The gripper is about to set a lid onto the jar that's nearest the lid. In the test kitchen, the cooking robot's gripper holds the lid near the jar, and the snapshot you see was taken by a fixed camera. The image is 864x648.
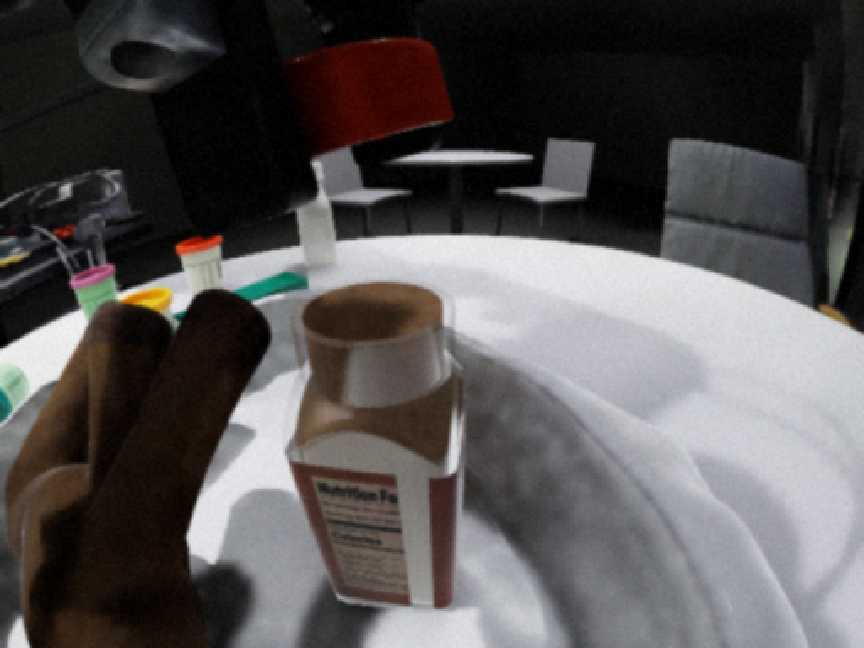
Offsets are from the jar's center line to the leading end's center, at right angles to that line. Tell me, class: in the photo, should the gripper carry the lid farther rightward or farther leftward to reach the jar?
It should carry it farther rightward.

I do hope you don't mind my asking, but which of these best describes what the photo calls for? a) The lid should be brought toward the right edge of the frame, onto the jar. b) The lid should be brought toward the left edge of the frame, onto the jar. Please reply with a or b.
a

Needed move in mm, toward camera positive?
-6 mm

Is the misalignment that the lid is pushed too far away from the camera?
No

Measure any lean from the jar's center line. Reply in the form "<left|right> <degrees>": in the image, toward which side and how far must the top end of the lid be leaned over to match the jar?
right 12
